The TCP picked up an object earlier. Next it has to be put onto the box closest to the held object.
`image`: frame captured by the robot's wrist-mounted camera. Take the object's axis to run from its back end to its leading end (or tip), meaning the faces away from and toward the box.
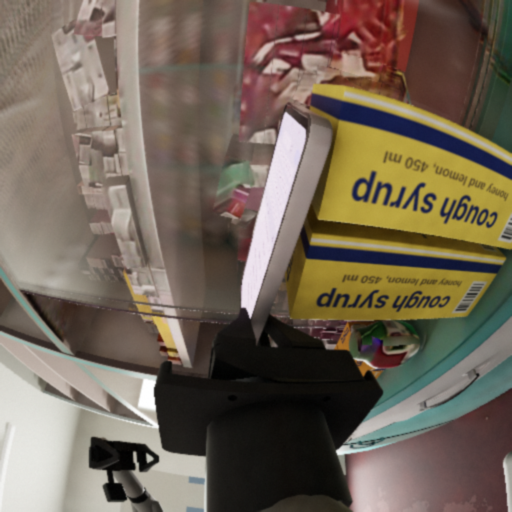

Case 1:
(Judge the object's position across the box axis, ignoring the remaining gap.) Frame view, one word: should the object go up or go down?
down
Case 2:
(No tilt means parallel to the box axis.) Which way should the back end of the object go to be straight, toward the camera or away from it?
Away from the camera, by 6.0°.
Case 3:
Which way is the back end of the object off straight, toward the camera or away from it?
Toward the camera, by 6.0°.
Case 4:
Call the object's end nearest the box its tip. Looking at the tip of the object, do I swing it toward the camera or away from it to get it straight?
Toward
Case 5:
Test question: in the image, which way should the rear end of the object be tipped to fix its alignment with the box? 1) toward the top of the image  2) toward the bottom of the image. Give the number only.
2
